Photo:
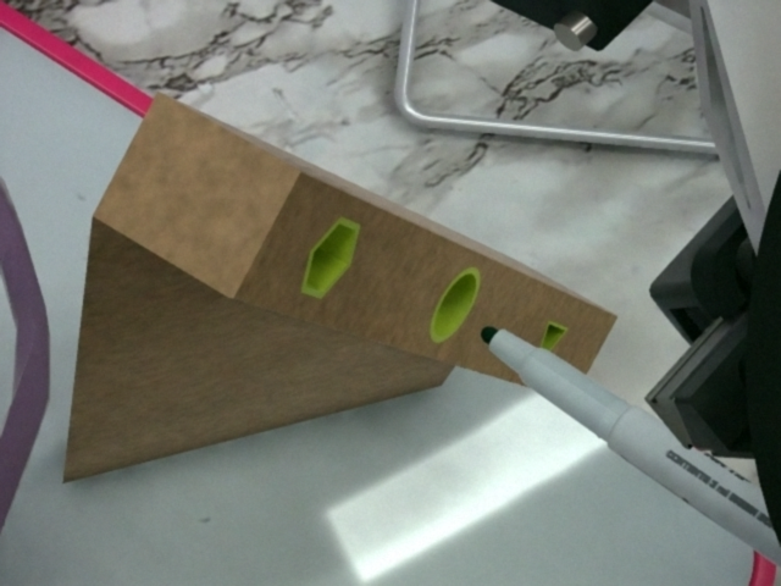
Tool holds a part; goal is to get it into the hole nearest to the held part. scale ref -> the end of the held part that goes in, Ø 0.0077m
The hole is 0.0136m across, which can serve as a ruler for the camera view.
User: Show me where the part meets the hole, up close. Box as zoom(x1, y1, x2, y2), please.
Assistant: zoom(410, 210, 630, 430)
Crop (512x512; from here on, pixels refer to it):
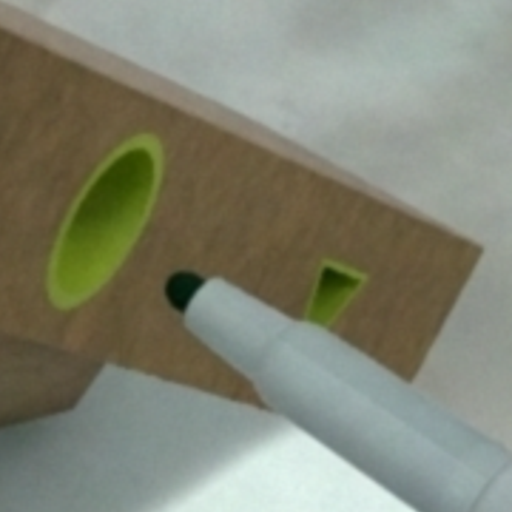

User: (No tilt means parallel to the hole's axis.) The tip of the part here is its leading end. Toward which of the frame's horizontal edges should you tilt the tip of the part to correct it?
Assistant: Toward the bottom edge

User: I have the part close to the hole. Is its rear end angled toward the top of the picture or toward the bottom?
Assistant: Bottom

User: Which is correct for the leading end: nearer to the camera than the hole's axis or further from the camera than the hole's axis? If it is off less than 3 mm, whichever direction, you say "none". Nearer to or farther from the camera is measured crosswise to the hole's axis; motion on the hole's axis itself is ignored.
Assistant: Further

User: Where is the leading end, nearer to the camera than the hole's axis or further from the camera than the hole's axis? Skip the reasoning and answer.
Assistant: Further

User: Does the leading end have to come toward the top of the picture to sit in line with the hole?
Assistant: Yes

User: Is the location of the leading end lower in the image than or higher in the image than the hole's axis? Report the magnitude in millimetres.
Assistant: 1.6 mm lower

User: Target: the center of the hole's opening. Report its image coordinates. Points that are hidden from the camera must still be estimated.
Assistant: (105, 221)

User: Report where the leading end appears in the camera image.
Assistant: (169, 279)

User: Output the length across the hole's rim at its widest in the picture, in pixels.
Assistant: 163

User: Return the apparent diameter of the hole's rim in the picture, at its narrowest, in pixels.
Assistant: 61

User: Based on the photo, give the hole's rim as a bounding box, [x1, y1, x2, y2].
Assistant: [56, 148, 153, 294]

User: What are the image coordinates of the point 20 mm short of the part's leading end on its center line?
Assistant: (353, 406)

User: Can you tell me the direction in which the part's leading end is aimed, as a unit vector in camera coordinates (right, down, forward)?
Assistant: [-0.74, -0.51, 0.44]

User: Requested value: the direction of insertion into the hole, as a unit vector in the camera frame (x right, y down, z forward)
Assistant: [-0.80, -0.46, 0.40]

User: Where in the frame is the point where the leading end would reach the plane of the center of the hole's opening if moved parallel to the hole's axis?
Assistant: (125, 254)
